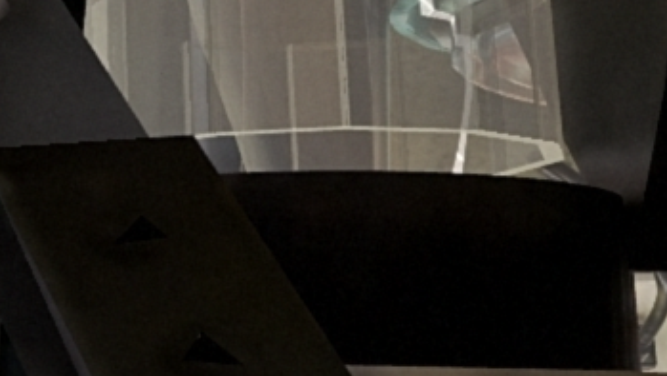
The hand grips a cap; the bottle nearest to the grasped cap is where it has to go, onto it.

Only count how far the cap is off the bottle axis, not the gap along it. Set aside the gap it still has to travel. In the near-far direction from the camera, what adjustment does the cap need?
Move it farther from the camera.
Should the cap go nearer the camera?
No
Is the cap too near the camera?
Yes
